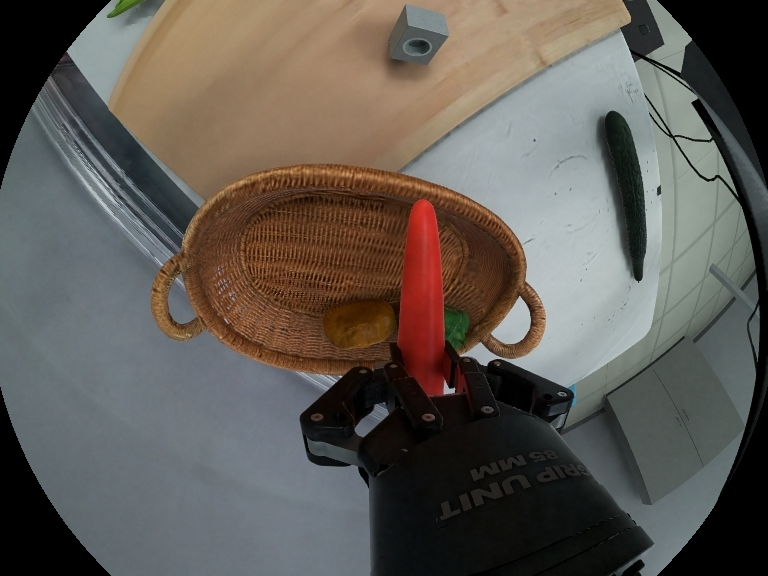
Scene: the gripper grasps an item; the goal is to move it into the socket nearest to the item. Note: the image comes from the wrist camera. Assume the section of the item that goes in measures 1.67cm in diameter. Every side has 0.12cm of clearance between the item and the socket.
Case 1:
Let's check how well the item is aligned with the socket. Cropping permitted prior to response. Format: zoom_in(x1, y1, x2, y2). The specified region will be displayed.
zoom_in(230, 0, 610, 380)
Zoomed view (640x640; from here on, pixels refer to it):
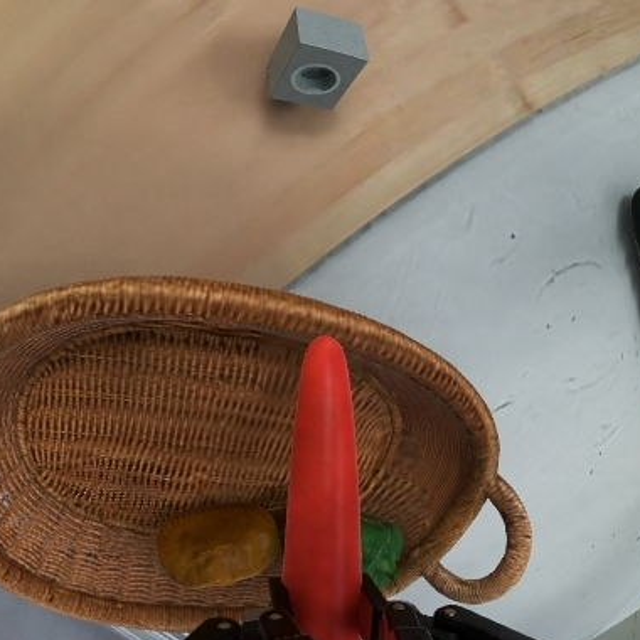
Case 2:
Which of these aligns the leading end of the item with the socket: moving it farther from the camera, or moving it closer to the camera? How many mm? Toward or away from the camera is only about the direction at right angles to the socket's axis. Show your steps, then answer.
Leading end at (324, 336), socket at (315, 79)
Gap along the axis ≈ 128.6 mm
Pushed straight in, it lands at (306, 87)
Its miss has a component of 7.5 px farther from the camera
Scale that way ≈ 1.33 px/mm
Offset = 7.5 / 1.33 = 5.6 mm
So: 5.6 mm closer
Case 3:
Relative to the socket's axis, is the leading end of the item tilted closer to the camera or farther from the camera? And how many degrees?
9° closer
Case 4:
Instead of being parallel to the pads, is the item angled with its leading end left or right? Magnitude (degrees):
2° left
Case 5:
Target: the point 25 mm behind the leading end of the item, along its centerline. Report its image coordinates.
(326, 399)
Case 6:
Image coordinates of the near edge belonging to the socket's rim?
(314, 66)
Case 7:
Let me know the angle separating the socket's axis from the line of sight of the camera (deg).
45
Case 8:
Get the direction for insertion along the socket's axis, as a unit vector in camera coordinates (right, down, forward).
[-0.02, -1.00, -0.09]
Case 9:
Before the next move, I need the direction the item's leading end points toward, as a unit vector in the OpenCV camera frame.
[-0.04, -0.97, -0.25]
